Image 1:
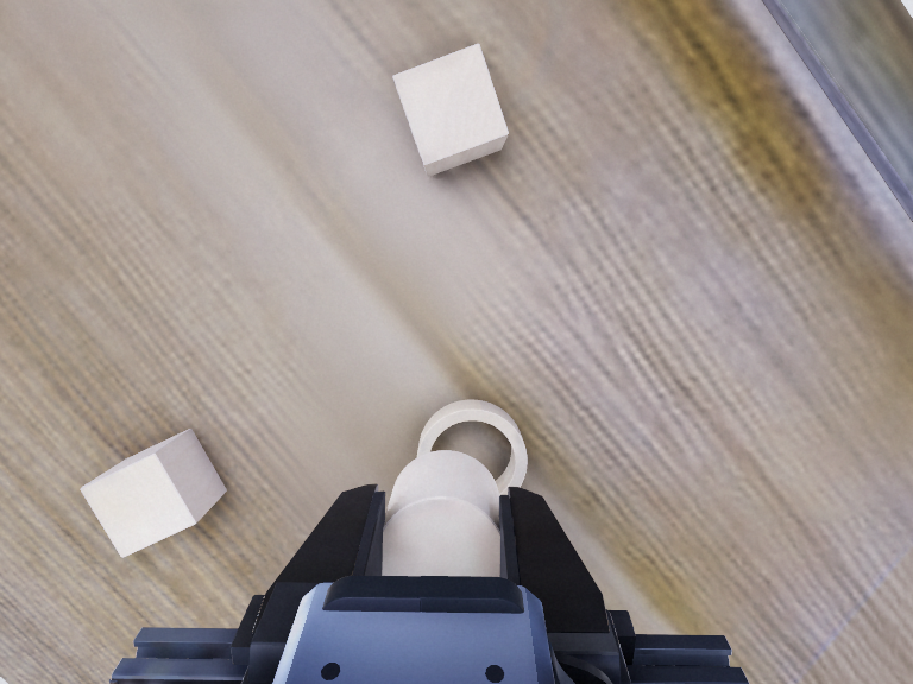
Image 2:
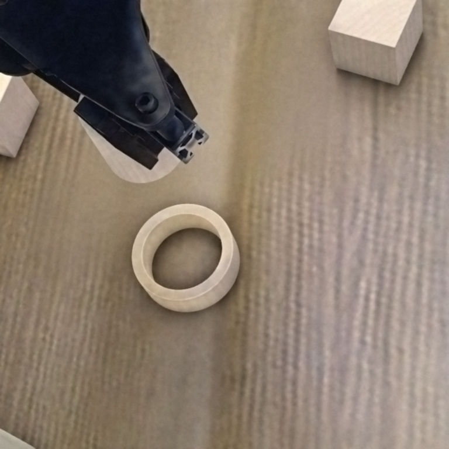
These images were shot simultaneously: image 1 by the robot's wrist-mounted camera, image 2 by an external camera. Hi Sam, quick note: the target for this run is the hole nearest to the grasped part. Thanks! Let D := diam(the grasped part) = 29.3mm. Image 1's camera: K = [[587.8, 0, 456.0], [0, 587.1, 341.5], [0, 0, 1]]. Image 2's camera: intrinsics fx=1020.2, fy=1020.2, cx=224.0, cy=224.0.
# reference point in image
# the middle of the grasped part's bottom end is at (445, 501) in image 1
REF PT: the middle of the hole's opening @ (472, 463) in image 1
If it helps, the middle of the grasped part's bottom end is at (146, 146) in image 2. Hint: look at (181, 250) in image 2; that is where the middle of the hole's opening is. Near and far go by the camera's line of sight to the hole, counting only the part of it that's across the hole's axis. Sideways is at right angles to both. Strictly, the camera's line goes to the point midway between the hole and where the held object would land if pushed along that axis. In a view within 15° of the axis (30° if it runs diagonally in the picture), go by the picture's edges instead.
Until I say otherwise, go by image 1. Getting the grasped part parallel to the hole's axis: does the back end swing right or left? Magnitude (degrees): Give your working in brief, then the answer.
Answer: Leading end at (445, 501)
30 mm back along its center line: (441, 558)
If it were straight, that would be at (444, 559)
The difference has a component of 3.0 px left
At about 4.54 px/mm, that's 3.0 / 4.54 = 0.7 mm
Its back end leans asin(0.7 / 30) = 1° that way, so its leading end points right
Answer: right, 1 deg
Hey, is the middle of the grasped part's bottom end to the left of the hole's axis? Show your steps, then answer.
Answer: Leading end at (445, 501), hole at (472, 463)
Gap along the axis ≈ 60.9 mm
Pushed straight in, it lands at (447, 433)
Its miss has a component of 23.5 px left
Scale that way ≈ 2.67 px/mm
Offset = 23.5 / 2.67 = 8.8 mm
Answer: yes
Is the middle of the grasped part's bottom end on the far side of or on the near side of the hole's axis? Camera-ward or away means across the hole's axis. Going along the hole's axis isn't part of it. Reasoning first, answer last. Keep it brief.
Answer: Image 1: leading end at (445, 501), hole at (472, 463)
Image 2: leading end at (146, 146), hole at (181, 250)
Let g be the gap along the axis, d the offset away from image 1's camera, and s the offset to the right in image 1
s ≈ -8.8 mm
In image 1 it looks 9.6 mm out along the axis: 0.35 g + 0.93 d + 0.05 s = 9.6
In image 2 it looks 37.7 mm out along the axis: 0.44 g - 0.26 d - 0.86 s = 37.7
Solving: g = 61.2 mm, d = -12.3 mm
Answer: near side
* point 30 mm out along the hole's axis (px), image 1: (475, 495)
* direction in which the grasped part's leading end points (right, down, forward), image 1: [0.02, -0.15, 0.99]
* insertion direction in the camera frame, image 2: [0.20, 0.40, 0.90]
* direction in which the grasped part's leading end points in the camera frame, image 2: [0.21, 0.42, 0.88]
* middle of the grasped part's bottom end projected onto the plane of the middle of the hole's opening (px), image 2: (186, 216)
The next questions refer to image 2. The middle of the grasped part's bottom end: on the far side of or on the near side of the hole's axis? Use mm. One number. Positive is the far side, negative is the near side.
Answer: 12.1
